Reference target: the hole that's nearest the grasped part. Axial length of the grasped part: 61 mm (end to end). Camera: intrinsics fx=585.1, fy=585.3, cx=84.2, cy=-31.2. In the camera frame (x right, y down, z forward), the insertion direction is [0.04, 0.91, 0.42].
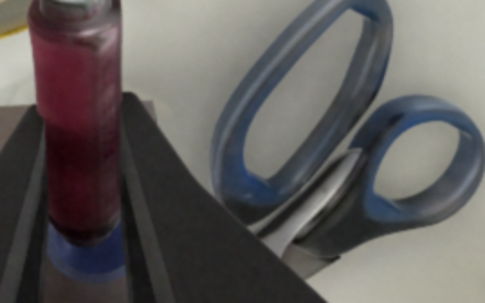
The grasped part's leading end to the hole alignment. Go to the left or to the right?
Right

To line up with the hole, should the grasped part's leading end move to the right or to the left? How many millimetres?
2 mm right

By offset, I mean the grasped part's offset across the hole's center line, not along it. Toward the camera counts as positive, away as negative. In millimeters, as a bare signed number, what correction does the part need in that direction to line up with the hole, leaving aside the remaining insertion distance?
3

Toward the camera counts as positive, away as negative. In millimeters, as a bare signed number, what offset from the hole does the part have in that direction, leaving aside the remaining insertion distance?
-3

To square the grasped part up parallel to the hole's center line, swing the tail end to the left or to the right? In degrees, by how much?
0.5 deg left

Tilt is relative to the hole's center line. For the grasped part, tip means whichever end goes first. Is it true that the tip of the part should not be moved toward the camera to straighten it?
No
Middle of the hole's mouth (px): (96, 236)
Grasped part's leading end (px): (85, 224)
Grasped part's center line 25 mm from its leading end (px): (81, 138)
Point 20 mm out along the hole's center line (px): (92, 164)
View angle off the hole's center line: 40.6 deg
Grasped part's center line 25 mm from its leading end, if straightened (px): (80, 132)
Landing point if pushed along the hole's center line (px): (85, 227)
